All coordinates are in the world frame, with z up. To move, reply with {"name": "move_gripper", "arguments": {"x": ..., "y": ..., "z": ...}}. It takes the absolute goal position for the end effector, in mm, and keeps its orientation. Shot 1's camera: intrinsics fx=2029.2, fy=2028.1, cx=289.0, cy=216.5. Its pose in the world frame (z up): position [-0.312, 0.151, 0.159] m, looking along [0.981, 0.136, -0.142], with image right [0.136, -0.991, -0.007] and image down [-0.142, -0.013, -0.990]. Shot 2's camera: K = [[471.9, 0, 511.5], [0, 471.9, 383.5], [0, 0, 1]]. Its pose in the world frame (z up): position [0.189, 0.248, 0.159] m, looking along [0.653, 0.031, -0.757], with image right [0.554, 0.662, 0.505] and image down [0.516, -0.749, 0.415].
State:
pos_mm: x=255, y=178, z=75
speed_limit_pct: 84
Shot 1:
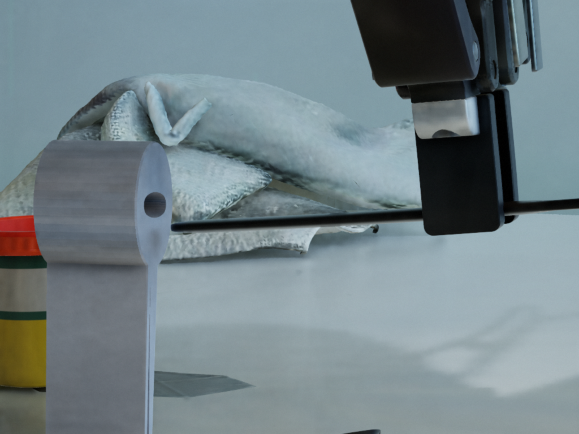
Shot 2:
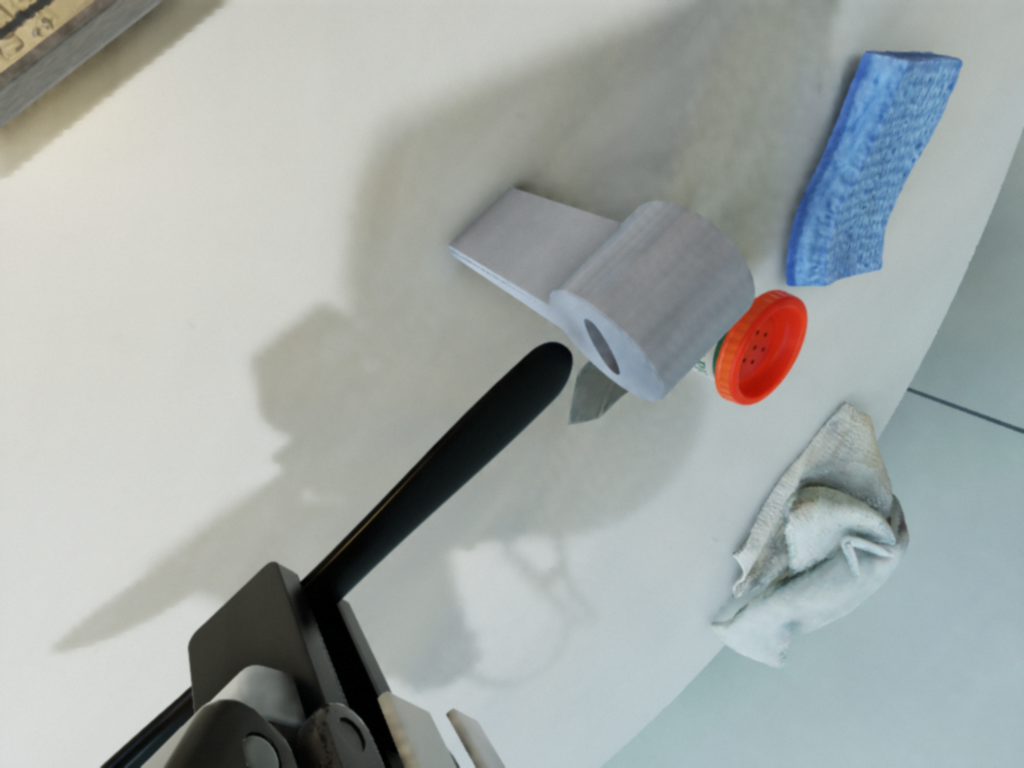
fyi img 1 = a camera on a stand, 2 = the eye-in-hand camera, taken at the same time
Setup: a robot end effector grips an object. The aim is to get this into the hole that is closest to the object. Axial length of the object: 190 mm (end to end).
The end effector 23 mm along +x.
{"name": "move_gripper", "arguments": {"x": 278, "y": 178, "z": 75}}
